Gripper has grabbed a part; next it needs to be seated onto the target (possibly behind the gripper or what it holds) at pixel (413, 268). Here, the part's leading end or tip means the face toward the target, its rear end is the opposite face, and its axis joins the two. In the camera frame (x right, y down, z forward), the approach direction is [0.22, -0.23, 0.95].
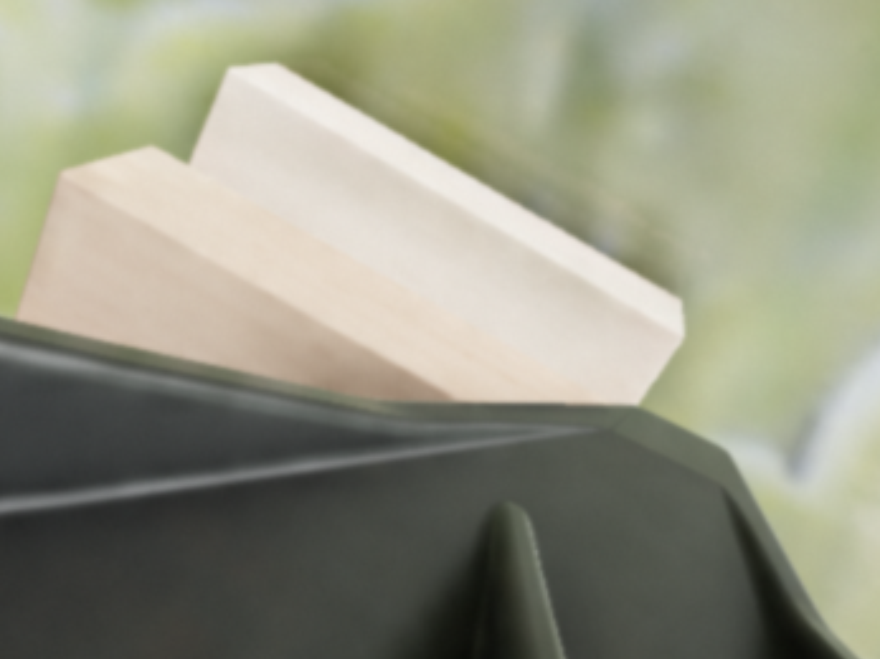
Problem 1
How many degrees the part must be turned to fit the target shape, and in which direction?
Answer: 2° clockwise

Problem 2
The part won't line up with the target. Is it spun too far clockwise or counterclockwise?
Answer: It's spun 2° too far counterclockwise.

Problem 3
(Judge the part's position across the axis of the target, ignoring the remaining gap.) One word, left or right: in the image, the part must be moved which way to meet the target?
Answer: left

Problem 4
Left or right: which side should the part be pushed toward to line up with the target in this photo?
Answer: left

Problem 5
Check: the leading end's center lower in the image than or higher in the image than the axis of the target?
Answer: lower

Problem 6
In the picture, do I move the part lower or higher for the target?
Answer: Move it higher in the picture.

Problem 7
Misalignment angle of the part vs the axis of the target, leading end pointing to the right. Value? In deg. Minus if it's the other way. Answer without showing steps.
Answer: 0

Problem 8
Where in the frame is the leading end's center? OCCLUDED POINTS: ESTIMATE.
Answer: (394, 388)

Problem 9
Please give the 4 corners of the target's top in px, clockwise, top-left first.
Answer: (226, 63), (689, 335), (596, 469), (167, 208)

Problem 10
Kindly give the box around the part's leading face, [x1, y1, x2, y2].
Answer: [93, 143, 742, 626]

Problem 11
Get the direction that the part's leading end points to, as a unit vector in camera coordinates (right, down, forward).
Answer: [0.21, -0.25, 0.94]

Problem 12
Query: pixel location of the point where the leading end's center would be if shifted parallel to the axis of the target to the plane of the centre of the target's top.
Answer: (449, 313)
